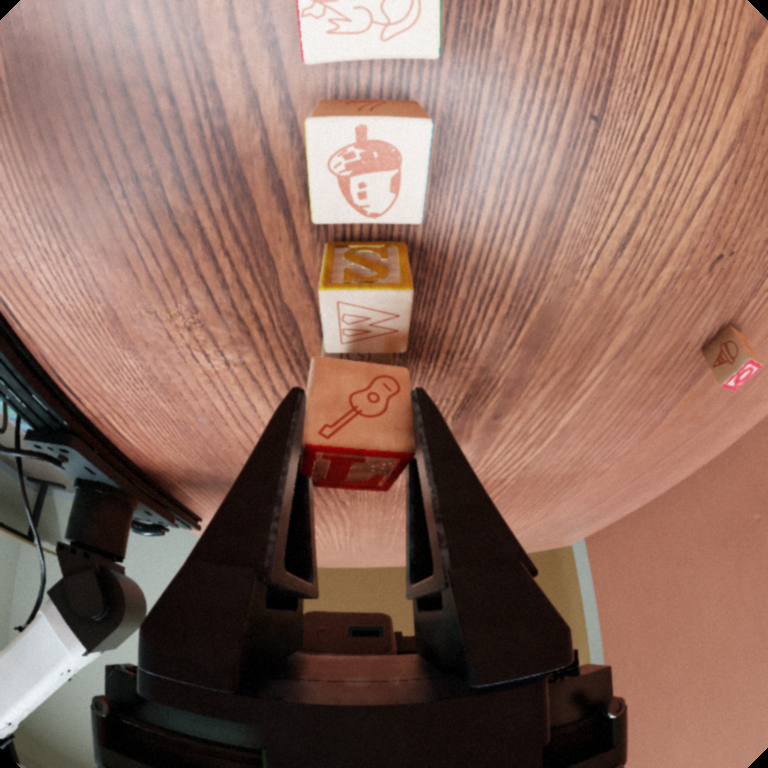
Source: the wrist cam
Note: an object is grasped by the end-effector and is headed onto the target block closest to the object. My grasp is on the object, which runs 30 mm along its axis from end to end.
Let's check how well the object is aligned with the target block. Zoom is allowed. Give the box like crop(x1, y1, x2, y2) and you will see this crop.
crop(200, 240, 510, 550)
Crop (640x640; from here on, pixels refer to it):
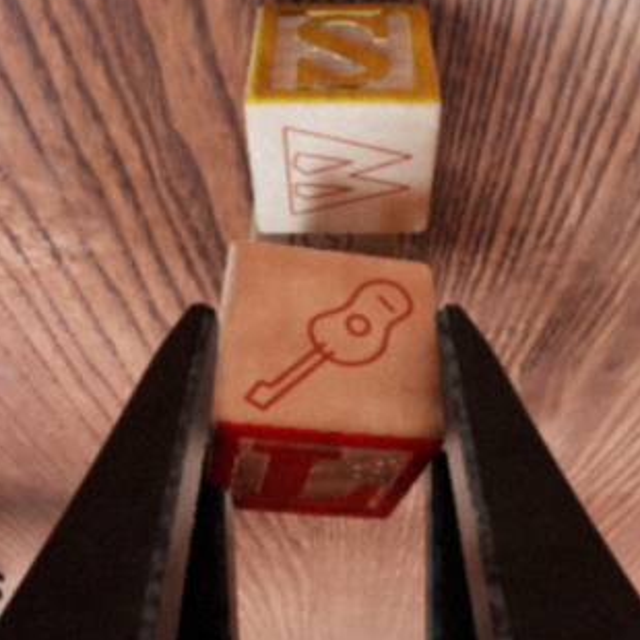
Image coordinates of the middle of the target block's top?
(342, 175)
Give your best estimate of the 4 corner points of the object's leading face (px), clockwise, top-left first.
(231, 234), (432, 260), (381, 365), (215, 347)
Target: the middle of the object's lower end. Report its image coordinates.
(315, 307)
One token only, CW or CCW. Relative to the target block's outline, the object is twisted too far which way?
CW
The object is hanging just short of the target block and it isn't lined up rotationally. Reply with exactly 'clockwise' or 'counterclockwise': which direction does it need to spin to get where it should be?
counterclockwise
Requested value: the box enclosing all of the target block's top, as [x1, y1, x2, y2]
[241, 103, 444, 237]
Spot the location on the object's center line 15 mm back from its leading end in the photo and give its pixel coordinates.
(314, 388)
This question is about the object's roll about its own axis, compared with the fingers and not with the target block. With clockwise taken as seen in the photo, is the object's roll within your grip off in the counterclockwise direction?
No
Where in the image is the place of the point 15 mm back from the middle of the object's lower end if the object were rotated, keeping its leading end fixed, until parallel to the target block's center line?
(314, 388)
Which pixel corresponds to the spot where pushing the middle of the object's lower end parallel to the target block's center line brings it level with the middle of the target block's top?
(316, 228)
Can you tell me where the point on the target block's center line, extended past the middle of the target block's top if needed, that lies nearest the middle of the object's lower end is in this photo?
(343, 255)
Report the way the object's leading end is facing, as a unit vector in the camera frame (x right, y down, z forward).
[-0.04, -0.80, 0.60]
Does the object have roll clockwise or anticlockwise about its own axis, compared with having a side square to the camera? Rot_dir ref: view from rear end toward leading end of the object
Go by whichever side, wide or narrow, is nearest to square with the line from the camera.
clockwise
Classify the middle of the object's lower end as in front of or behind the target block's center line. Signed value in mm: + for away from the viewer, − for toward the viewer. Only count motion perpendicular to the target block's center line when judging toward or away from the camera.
13
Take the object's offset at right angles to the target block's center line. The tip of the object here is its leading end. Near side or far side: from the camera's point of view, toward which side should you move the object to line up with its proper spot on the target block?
Near side
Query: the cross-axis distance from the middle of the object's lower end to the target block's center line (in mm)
14
